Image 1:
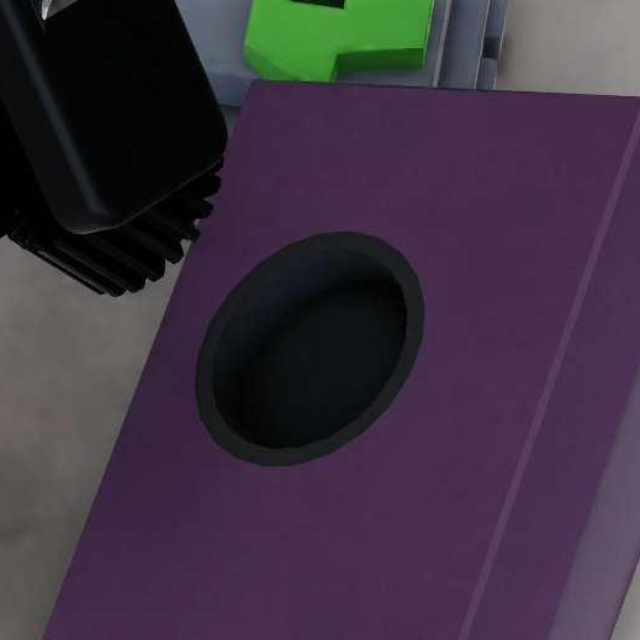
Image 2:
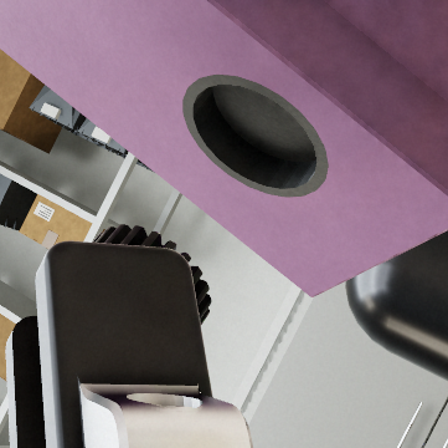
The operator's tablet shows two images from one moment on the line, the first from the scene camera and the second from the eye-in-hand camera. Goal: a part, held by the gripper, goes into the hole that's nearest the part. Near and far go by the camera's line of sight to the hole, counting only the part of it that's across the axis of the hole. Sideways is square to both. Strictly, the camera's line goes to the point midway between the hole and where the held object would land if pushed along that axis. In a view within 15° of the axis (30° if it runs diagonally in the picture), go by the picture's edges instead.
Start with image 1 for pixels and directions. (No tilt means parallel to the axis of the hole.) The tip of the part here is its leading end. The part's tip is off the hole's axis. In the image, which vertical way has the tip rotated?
Up

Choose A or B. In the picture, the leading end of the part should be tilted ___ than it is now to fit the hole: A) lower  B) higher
A

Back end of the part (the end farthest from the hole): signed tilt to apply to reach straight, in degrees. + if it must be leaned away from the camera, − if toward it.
-10°

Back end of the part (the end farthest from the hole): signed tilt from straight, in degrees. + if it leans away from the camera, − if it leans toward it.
10°
